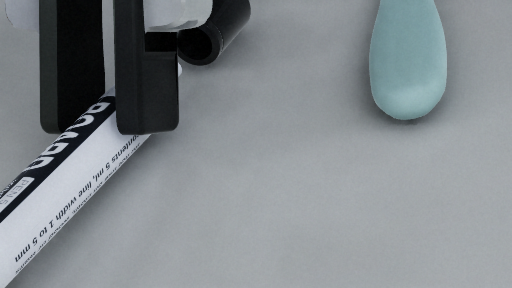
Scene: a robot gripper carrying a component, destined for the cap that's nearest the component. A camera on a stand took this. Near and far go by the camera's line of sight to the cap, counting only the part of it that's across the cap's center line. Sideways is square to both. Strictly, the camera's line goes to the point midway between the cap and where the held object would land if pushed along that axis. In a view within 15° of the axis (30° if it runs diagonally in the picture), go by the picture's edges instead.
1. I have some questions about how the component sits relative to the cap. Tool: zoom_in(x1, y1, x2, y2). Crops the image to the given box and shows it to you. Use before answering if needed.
zoom_in(140, 0, 250, 110)
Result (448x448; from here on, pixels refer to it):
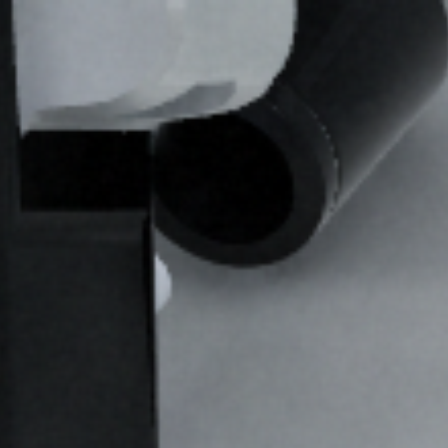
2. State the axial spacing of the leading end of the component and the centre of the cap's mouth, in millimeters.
7 mm
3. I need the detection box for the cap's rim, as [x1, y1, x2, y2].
[148, 108, 294, 243]
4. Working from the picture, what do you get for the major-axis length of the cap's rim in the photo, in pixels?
156 px
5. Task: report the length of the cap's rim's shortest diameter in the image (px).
122 px
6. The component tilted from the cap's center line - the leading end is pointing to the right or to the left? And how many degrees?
right, 6°
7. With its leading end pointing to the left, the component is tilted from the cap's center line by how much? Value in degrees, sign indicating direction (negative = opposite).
-6
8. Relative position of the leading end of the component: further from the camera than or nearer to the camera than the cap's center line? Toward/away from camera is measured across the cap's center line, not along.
further
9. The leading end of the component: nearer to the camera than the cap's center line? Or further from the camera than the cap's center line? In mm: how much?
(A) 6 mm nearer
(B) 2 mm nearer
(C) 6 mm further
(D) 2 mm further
C
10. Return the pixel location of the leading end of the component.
(143, 271)
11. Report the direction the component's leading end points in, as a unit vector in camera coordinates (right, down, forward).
[0.40, -0.48, 0.78]
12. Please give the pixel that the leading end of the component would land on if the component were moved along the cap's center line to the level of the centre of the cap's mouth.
(179, 222)
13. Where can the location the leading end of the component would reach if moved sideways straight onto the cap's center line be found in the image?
(185, 225)
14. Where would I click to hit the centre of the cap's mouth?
(221, 176)
